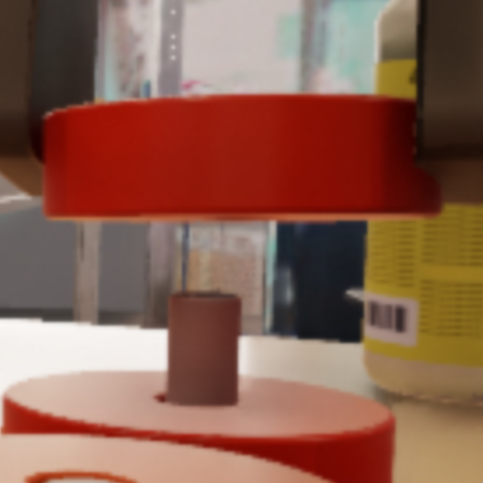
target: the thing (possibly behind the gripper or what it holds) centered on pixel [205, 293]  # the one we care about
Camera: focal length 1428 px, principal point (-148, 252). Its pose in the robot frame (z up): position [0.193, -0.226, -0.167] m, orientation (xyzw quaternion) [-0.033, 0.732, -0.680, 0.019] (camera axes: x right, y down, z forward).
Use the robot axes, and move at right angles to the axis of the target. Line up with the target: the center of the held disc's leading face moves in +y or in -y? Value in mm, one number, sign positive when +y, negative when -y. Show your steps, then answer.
Move right ≈ -2.6 mm, along [-0.98, 0.18, 0.00]
Move away from the camera ≈ -1.7 mm, along [-0.18, -0.98, 0.00]
y: -2.6 × 0.18 + -1.7 × -0.98 = 1.2 mm
Answer: 1.2
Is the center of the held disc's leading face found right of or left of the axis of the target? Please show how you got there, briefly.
Bottom at (236, 218), target at (205, 293)
Gap along the axis ≈ 7.2 mm
Pushed straight on, it lands at (233, 293)
Its miss has a component of 27.8 px right
Scale that way ≈ 10.69 px/mm
Offset = 27.8 / 10.69 = 2.6 mm
Answer: Right
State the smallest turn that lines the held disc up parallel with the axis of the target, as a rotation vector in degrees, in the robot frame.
[-4, -1, 0]
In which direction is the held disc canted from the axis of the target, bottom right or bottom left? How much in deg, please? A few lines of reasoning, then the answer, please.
Bottom at (236, 218)
10 mm back along its center line: (236, 115)
If it were straight, that would be at (240, 114)
The difference has a component of 3.8 px left
At about 10.74 px/mm, that's 3.8 / 10.74 = 0.4 mm
Its top leans asin(0.4 / 10) = 2° that way, so its bottom points right
Answer: Right, 2°
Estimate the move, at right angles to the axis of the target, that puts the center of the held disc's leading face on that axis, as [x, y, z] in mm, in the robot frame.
[2.9, 1.2, 0.0]
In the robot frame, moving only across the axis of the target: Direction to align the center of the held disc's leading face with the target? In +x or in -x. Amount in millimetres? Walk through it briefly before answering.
Move right ≈ -2.6 mm, along [-0.98, 0.18, 0.00]
Move away from the camera ≈ -1.7 mm, along [-0.18, -0.98, 0.00]
x: -2.6 × -0.98 + -1.7 × -0.18 = 2.9 mm
Answer: +x, 2.9 mm
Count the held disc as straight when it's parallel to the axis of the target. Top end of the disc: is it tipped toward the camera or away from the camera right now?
away
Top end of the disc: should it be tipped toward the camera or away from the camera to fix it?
toward
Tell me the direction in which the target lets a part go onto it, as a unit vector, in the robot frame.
[0.00, 0.00, -1.00]
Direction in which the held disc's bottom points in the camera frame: [0.00, 1.00, 0.00]
